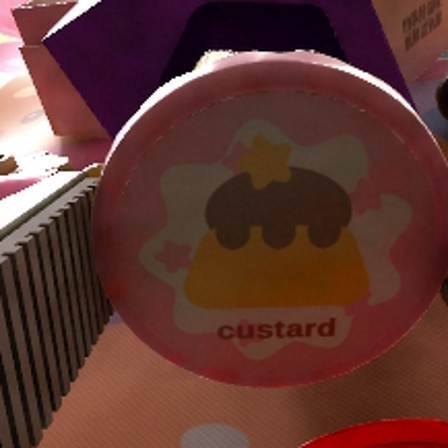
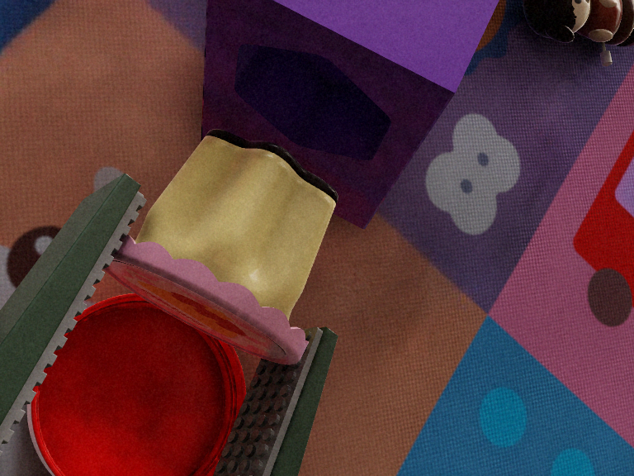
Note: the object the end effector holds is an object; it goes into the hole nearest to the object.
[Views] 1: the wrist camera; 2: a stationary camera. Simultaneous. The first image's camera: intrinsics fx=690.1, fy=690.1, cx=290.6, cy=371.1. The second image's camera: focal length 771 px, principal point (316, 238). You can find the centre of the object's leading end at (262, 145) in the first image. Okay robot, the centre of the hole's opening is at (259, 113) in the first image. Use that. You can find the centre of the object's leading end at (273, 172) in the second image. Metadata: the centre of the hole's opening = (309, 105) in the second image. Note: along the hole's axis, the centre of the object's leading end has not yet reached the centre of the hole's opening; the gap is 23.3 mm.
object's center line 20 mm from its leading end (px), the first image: (268, 189)
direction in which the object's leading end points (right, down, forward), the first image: [-0.09, -0.65, 0.76]
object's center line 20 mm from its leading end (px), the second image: (238, 236)
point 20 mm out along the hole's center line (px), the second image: (277, 163)
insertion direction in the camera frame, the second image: [0.43, -0.83, 0.35]
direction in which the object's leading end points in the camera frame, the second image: [0.44, -0.85, 0.29]
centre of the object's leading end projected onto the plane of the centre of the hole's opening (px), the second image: (310, 105)
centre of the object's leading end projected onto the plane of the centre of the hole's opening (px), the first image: (259, 110)
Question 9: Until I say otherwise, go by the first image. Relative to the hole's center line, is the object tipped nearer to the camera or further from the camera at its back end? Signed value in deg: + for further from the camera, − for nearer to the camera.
3
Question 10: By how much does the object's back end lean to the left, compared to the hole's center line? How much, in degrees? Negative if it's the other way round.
-1
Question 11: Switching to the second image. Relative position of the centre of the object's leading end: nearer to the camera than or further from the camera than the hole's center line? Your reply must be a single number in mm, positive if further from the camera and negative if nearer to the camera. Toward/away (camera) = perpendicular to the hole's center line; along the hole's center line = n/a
-0.7
